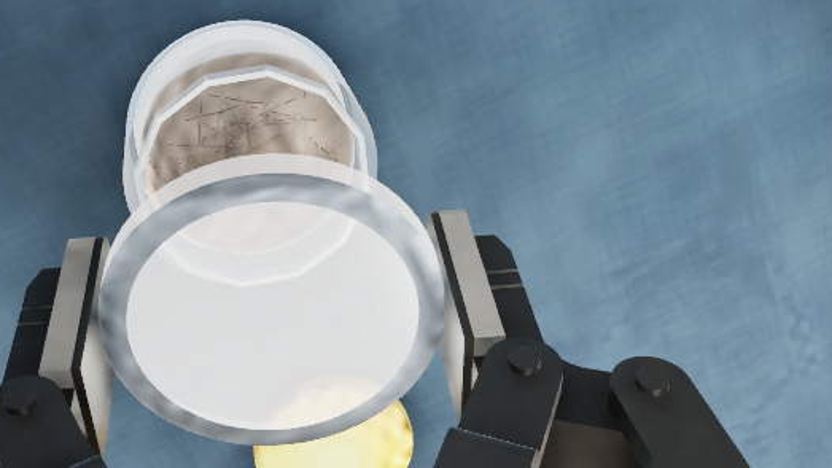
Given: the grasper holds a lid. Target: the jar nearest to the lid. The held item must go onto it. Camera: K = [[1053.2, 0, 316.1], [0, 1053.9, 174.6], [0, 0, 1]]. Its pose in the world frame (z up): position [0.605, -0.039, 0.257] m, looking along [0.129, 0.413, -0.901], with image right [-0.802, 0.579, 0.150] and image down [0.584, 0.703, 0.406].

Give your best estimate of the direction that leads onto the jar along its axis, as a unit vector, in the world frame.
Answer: [0.00, 0.00, -1.00]
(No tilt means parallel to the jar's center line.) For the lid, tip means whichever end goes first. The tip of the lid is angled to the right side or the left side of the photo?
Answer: It is angled to the right side.
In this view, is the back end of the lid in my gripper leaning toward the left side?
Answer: Yes
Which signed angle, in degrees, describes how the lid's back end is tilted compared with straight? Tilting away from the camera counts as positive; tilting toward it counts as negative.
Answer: +6°
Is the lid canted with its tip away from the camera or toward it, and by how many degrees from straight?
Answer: Tip toward the camera, 6°
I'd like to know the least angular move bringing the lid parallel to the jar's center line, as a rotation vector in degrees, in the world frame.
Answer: [3, -8, 0]
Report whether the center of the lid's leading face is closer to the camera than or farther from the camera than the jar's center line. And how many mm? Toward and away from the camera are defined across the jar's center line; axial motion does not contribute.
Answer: Closer, 3 mm
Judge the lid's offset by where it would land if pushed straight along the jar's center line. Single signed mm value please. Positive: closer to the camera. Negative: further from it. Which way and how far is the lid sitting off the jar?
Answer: 3
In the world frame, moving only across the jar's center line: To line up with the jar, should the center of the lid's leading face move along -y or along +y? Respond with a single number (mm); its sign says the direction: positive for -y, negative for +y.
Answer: -4
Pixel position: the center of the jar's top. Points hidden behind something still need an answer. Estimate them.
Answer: (254,183)
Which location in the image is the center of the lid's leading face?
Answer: (272,298)
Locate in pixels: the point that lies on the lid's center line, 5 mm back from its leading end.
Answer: (273,316)
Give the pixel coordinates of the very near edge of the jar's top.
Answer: (229,73)
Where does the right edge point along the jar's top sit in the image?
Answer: (369,157)
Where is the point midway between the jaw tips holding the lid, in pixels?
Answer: (271,266)
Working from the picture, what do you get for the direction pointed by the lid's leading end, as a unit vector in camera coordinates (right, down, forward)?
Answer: [-0.07, -0.52, 0.85]
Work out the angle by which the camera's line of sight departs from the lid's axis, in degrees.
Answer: 38°
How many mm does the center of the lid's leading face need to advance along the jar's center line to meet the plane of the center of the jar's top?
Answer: 57 mm
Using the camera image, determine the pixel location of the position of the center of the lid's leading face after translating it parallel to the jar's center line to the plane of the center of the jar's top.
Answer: (244,172)
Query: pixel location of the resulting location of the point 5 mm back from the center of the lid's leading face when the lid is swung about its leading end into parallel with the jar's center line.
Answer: (275,313)
